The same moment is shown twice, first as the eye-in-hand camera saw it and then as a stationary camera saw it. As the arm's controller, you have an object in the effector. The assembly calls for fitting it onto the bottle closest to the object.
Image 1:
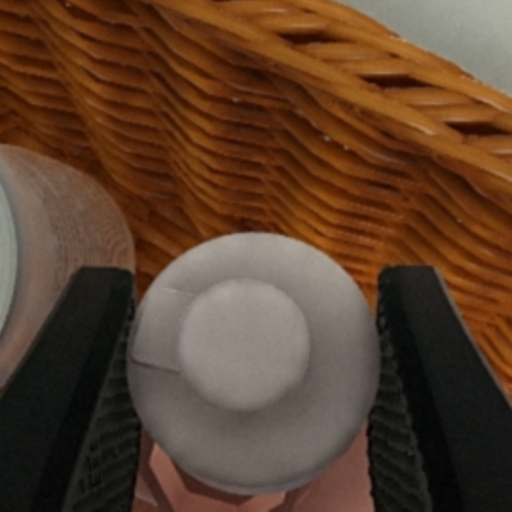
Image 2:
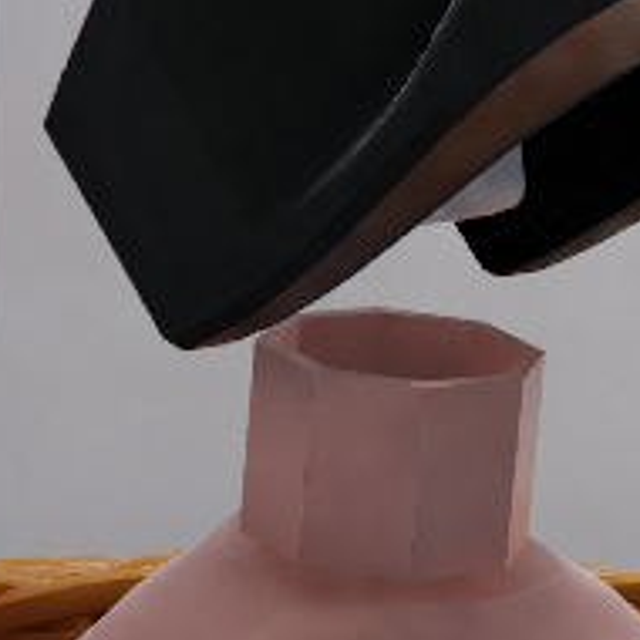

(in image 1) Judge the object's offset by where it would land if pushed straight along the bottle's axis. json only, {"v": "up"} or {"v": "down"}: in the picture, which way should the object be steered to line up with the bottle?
{"v": "down"}
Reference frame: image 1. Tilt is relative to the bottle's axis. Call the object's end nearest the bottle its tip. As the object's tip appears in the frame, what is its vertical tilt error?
Tip tilted down
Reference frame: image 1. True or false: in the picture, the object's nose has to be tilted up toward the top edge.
True
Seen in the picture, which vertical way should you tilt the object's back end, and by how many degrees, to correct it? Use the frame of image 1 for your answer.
Down, 15°
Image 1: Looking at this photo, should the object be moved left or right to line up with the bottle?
It should be moved left.
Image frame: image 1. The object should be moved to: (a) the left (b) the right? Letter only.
a
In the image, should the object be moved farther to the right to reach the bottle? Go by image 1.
No
